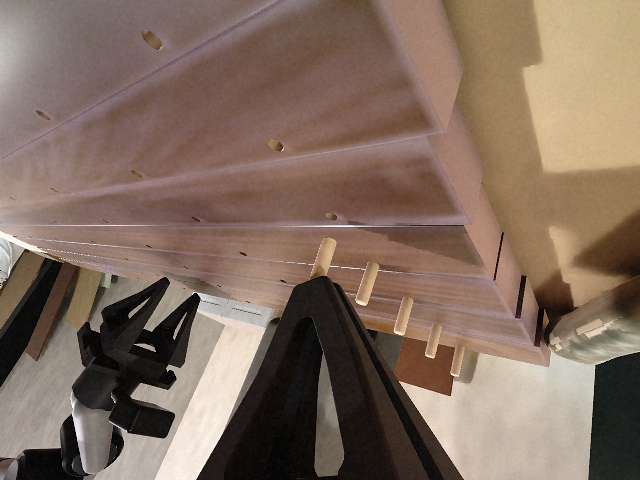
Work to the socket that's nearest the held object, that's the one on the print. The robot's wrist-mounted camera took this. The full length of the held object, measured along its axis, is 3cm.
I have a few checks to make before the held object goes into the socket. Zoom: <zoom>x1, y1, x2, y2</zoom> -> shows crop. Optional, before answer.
<zoom>290, 190, 400, 300</zoom>
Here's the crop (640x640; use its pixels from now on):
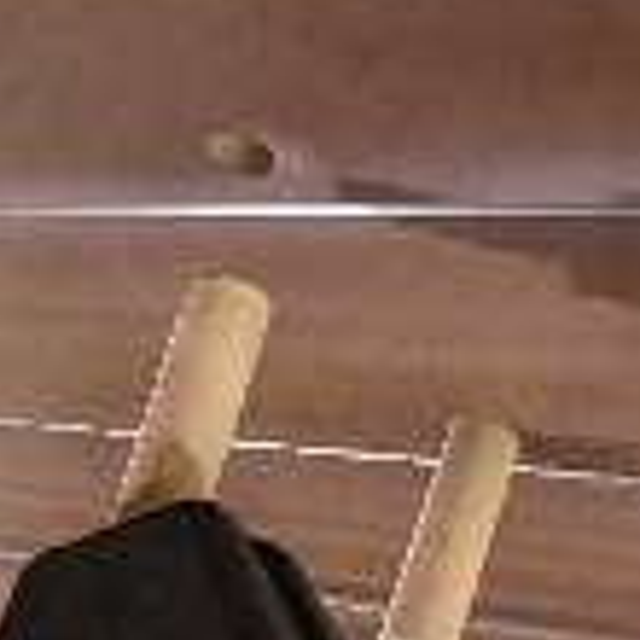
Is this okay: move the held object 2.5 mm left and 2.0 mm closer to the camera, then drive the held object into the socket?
Not yet. Swing the held object's rear end 2° left and 3° closer to the camera, pivoting on its leading end. Then make that move, and slide it straight in.
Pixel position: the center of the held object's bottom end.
x=233, y=290
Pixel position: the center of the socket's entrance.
x=244, y=155
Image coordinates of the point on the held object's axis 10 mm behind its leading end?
x=187, y=430
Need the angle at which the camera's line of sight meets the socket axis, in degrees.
64
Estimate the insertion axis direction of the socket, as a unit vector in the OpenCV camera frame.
[0.34, -0.87, 0.37]
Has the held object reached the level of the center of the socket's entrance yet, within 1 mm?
No
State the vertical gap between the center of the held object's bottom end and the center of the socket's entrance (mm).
8.4
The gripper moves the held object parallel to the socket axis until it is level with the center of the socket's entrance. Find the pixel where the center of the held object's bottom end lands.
x=274, y=181
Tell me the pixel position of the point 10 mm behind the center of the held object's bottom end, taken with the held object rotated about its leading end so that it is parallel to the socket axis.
x=181, y=425
